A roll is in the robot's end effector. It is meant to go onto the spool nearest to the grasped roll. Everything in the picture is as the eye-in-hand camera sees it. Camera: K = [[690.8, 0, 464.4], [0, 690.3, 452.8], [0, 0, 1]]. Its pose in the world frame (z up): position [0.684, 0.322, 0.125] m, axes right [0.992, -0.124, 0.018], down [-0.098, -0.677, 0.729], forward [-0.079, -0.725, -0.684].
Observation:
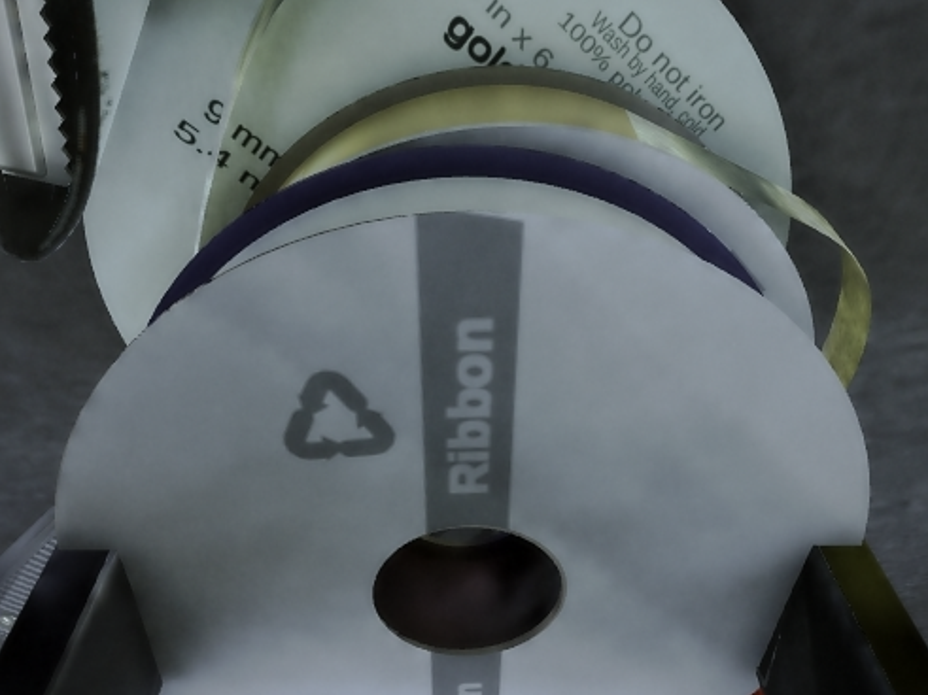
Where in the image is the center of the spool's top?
x=500, y=431
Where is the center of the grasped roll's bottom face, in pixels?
x=463, y=482
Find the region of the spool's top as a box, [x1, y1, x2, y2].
[187, 124, 812, 591]
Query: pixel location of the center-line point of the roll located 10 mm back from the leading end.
x=466, y=536
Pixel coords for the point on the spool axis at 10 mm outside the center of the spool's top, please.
x=504, y=486
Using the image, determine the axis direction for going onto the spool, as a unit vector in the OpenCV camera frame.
[-0.02, -0.73, 0.68]
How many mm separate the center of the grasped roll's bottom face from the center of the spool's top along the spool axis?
8.9 mm
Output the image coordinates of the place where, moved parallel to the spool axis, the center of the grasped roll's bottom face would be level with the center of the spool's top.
x=462, y=434
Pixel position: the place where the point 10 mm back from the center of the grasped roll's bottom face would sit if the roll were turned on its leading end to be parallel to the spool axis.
x=465, y=545
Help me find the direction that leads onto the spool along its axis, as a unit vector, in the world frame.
[0.00, 0.00, -1.00]
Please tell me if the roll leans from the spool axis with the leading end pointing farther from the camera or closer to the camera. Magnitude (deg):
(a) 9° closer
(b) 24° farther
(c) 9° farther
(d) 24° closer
c
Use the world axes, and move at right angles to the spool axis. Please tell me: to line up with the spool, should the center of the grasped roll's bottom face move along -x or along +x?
+x
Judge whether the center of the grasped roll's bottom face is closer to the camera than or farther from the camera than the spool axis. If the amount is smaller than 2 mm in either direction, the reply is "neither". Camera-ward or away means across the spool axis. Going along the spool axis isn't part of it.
neither
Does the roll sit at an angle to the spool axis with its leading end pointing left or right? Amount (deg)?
2° left
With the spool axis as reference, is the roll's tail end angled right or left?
Right
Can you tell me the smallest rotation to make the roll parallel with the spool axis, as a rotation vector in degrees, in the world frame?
[9, -2, 0]
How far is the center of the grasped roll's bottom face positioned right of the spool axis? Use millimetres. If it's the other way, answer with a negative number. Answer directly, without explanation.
-5.2
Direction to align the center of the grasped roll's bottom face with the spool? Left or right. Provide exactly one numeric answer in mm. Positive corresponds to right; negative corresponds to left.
5.2
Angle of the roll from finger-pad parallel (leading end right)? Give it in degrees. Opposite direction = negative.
0
